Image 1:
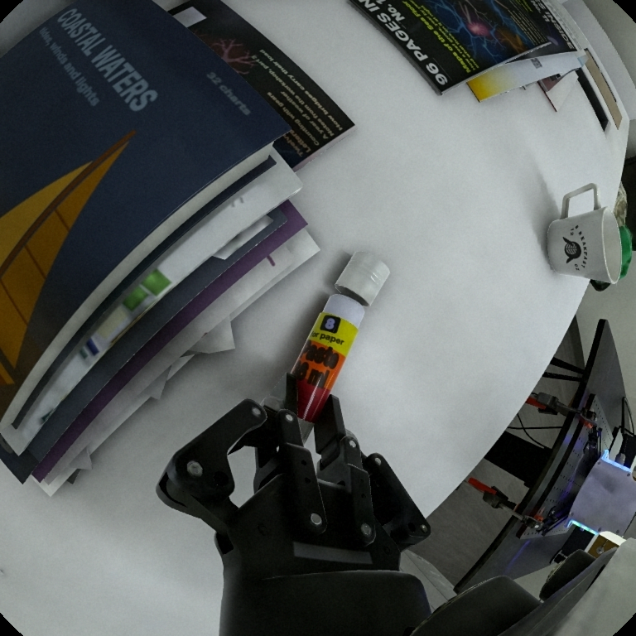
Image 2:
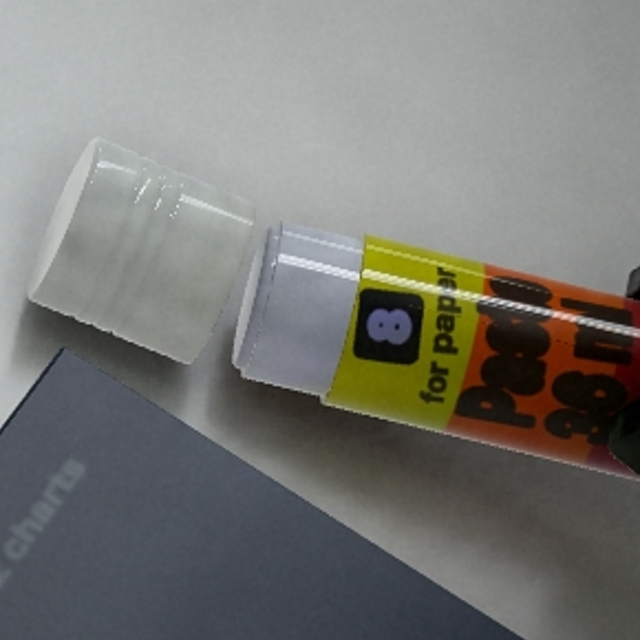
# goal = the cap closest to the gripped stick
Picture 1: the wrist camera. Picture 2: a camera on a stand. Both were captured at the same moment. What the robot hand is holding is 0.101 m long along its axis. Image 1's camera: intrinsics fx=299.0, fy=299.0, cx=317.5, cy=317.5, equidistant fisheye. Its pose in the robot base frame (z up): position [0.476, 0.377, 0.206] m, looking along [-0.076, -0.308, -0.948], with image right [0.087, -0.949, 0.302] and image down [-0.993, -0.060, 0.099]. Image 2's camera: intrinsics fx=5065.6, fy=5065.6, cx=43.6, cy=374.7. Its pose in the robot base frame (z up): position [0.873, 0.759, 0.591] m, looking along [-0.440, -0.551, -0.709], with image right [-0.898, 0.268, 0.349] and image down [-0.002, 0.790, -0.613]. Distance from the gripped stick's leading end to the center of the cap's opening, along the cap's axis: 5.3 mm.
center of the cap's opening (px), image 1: (352, 295)
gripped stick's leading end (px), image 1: (348, 302)
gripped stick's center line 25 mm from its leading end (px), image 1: (333, 334)
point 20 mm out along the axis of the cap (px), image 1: (337, 320)
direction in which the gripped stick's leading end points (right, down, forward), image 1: [0.43, -0.88, 0.22]
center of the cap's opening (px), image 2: (220, 284)
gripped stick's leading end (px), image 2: (249, 295)
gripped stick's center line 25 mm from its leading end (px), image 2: (395, 331)
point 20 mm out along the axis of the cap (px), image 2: (330, 330)
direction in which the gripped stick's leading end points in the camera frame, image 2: [-0.97, -0.24, -0.04]
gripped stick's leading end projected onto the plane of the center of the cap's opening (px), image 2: (220, 283)
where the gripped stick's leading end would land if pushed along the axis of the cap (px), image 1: (352, 296)

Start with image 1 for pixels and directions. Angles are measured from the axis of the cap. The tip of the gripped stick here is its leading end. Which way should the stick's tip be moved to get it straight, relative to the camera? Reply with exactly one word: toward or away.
toward

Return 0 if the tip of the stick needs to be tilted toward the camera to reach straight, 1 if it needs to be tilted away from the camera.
0
